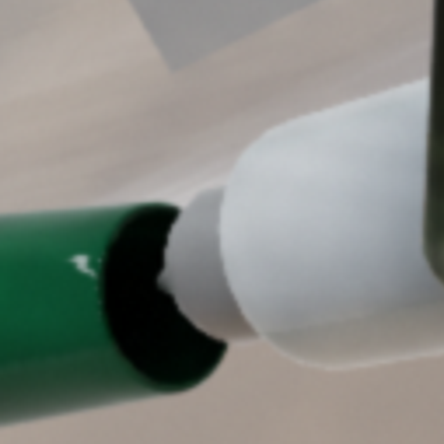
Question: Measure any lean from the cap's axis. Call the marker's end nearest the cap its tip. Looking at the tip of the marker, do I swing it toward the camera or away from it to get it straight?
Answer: Toward
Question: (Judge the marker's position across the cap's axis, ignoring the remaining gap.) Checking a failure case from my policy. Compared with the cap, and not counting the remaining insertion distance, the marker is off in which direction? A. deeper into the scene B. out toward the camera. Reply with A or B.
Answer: B
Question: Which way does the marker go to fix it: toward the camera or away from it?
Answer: Away from the camera, 1.9 mm.
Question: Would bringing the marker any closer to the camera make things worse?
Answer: Yes
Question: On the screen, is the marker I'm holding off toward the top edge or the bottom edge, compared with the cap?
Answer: top
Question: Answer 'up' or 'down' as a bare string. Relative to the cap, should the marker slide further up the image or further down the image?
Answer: down
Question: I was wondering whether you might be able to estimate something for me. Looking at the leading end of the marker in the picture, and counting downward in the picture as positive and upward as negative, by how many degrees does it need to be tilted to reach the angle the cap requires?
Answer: -3.3°
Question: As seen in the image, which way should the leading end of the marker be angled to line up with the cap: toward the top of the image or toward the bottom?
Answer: top
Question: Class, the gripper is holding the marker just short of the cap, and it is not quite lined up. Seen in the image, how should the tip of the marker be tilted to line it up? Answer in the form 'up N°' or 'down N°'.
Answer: up 3.3°
